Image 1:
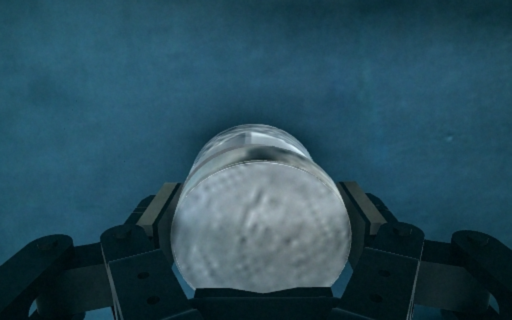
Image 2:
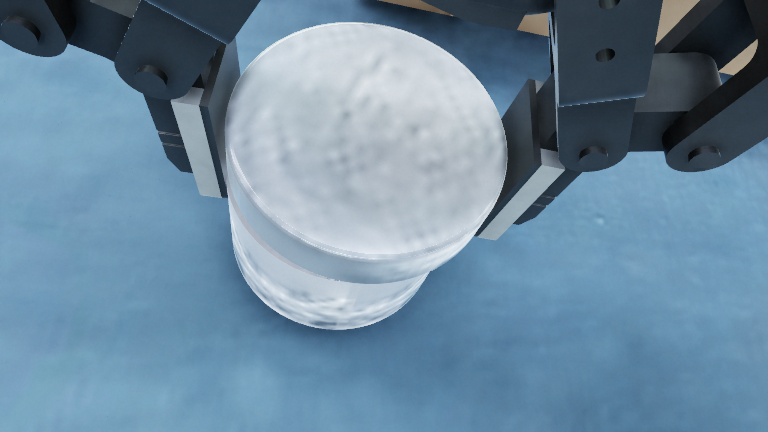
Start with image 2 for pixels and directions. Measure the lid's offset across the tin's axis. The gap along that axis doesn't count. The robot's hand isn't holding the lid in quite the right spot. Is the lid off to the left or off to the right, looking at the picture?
It's off to the right.

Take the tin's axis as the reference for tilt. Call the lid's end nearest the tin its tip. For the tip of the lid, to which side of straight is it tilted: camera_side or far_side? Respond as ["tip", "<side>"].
["tip", "far_side"]
